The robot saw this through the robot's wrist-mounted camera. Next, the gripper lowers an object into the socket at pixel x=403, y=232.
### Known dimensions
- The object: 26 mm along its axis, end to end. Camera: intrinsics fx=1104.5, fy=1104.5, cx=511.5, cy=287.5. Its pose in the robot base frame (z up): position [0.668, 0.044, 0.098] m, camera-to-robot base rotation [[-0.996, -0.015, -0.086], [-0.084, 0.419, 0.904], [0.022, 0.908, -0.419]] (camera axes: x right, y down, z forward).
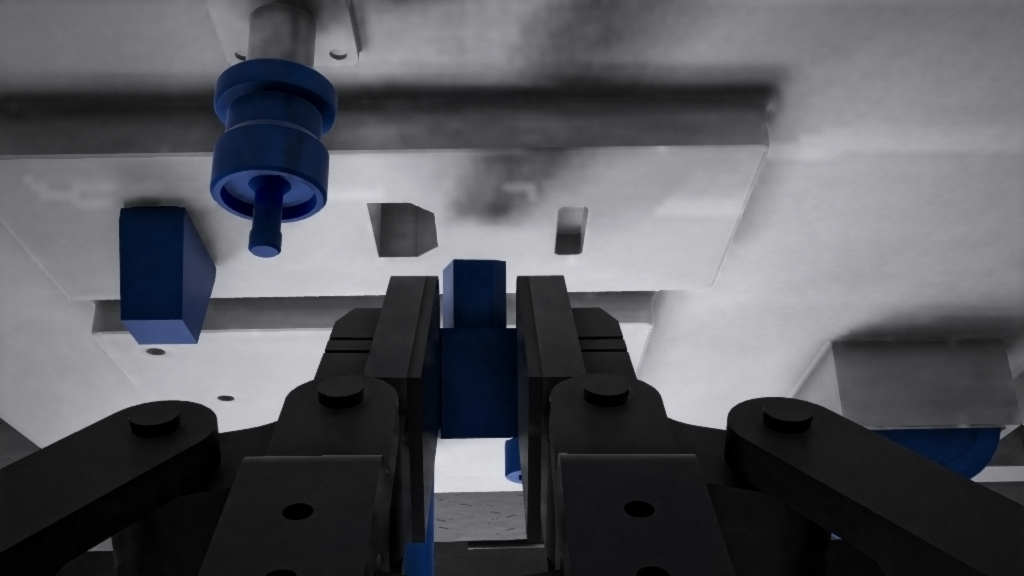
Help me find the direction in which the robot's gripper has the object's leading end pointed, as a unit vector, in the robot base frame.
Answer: [0.02, -0.34, -0.94]
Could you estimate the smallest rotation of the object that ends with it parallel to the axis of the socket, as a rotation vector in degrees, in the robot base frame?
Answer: [20, 1, 0]
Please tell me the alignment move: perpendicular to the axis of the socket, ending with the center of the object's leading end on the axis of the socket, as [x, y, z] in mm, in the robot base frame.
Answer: [10.9, 6.5, 0.0]
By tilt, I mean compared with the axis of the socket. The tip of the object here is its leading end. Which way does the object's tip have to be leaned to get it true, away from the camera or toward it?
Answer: Away
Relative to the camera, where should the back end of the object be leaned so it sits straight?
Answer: Toward the camera
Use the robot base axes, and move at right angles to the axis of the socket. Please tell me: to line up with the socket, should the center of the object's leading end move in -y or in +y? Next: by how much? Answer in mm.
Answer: 6 mm +y
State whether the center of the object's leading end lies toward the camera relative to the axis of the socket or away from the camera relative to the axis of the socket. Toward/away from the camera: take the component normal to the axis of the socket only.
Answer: toward
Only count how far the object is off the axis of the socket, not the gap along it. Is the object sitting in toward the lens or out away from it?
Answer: in
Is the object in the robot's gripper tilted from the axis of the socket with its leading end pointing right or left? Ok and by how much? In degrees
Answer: 1° left
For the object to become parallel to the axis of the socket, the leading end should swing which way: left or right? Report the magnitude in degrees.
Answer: 1° right
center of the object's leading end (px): (473, 265)
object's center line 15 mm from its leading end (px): (474, 363)
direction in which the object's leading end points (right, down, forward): [-0.01, -1.00, 0.08]
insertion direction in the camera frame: [-0.02, -0.91, 0.42]
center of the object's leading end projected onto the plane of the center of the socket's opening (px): (473, 214)
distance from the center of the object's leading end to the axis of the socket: 13 mm
